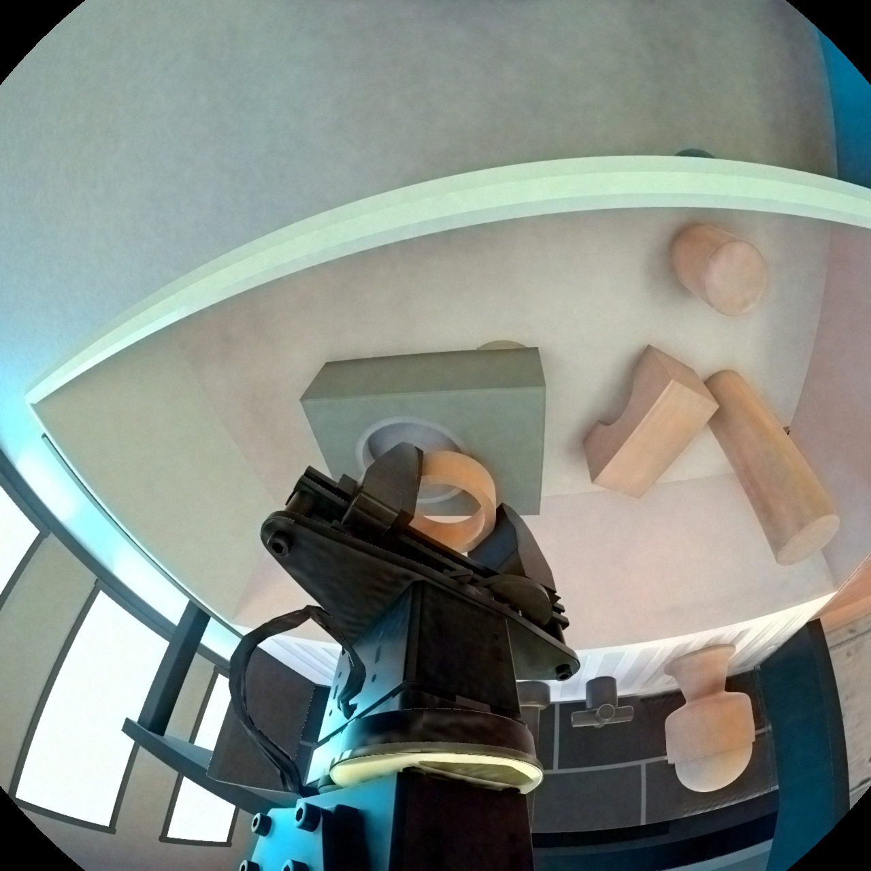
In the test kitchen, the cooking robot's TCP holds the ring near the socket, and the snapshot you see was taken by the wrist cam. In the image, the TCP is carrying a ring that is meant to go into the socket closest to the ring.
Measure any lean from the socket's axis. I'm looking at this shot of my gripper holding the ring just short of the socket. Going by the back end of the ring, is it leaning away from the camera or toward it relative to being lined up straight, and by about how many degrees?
Toward the camera, 11°
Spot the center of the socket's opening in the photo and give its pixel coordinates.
[413, 464]
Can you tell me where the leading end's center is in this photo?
[445, 493]
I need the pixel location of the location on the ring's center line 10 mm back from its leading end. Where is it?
[443, 509]
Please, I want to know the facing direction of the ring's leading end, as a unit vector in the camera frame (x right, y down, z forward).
[0.11, -0.48, 0.87]
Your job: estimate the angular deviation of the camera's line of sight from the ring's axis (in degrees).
38
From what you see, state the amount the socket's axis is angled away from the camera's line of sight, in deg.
45
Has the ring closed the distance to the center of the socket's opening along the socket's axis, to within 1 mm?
No
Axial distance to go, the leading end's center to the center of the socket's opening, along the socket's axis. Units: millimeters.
11.6 mm
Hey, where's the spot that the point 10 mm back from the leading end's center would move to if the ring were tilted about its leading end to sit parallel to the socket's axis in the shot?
[442, 512]
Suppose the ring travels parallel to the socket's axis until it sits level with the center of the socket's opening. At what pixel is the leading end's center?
[448, 473]
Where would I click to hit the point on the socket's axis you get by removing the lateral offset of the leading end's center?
[408, 483]
